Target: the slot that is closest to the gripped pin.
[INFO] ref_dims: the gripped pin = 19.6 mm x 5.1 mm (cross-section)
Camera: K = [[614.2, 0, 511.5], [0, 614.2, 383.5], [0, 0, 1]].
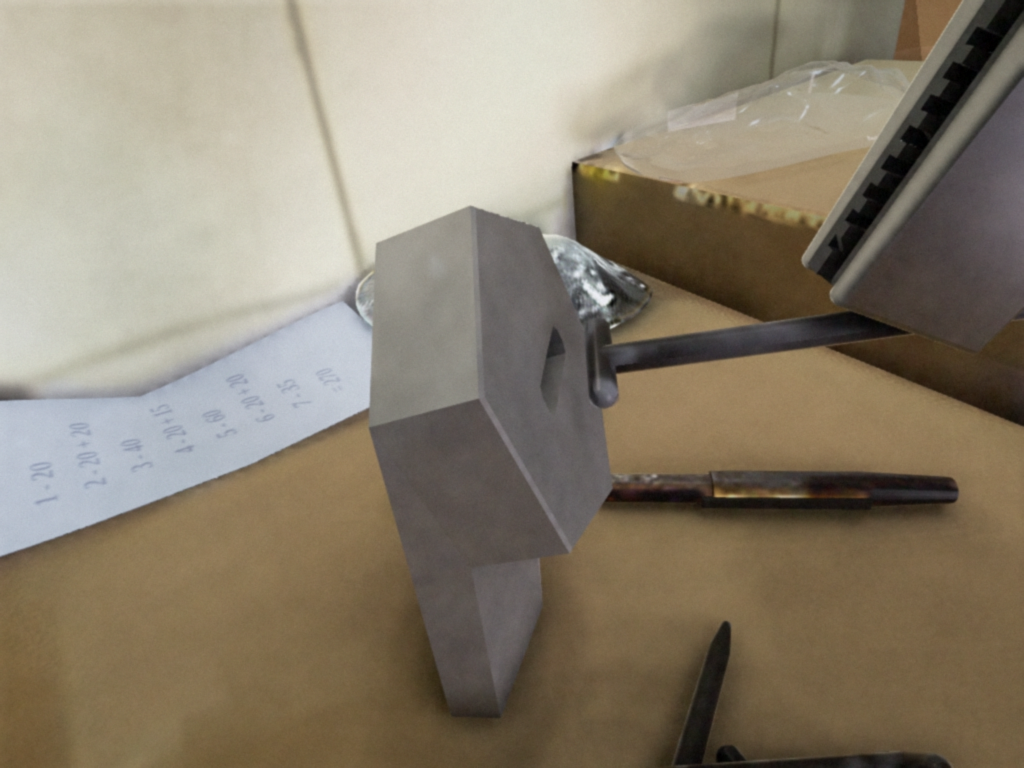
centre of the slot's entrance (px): (554, 368)
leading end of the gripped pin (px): (586, 363)
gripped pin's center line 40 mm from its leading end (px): (840, 328)
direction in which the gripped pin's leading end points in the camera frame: [-0.98, 0.13, 0.17]
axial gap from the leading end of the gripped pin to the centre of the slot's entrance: 7 mm
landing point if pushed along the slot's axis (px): (549, 373)

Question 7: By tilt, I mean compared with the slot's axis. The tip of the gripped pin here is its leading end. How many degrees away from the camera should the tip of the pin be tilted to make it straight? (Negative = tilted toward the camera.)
12°

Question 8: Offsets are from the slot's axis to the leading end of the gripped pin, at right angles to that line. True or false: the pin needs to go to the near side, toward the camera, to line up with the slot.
False

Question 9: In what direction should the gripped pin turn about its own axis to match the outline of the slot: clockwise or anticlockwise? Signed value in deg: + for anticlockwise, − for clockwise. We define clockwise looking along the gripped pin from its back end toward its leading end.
-9

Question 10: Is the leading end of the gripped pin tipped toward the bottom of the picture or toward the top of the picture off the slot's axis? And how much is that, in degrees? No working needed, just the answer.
up, 7°

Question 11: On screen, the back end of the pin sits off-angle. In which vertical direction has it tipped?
Down

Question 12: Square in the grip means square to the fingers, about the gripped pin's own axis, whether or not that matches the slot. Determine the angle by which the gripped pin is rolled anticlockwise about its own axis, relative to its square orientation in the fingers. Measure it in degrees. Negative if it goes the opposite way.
10
